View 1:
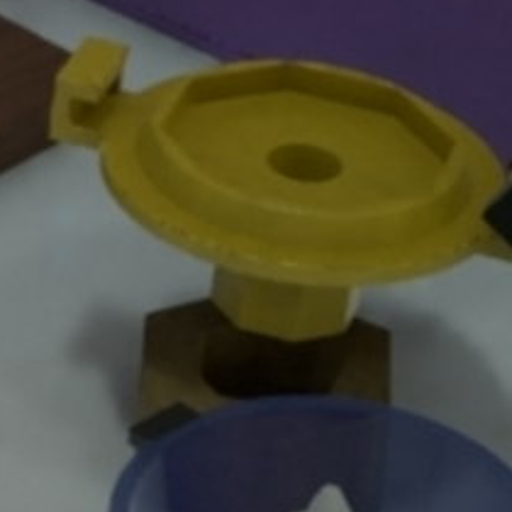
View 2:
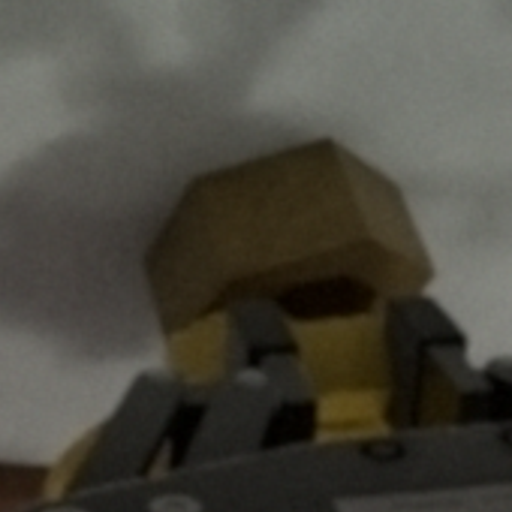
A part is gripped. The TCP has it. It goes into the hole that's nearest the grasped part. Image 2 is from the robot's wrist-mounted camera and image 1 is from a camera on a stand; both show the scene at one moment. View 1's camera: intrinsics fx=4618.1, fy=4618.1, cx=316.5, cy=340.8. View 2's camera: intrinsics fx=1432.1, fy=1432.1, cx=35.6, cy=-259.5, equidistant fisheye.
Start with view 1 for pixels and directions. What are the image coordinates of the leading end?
(284, 302)
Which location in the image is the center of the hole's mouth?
(266, 361)
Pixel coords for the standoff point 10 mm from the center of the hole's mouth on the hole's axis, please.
(271, 313)
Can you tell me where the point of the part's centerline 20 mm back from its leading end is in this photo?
(298, 202)
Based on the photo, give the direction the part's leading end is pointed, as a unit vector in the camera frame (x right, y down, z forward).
[-0.13, 0.85, 0.51]
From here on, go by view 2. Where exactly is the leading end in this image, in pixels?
(232, 348)
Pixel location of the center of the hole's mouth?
(305, 318)
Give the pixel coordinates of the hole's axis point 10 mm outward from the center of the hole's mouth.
(322, 366)
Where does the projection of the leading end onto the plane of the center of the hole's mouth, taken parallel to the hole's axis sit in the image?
(227, 334)
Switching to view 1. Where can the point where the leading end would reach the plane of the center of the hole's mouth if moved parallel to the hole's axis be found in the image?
(282, 316)
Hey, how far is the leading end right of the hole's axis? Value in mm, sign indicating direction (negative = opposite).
2.0
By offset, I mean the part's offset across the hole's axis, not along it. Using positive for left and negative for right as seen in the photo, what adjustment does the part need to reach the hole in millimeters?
+2.0 mm
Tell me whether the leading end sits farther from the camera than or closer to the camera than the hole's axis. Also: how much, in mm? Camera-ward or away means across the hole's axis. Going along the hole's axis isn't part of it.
13.8 mm farther
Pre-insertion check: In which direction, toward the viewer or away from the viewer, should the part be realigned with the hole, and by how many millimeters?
Toward the viewer, 13.8 mm
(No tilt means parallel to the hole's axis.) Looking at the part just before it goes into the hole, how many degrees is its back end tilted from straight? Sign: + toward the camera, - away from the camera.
-3.9°
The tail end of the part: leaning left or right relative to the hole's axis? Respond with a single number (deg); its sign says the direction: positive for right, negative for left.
2.7
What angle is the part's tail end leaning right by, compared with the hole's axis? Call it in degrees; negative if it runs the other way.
2.7
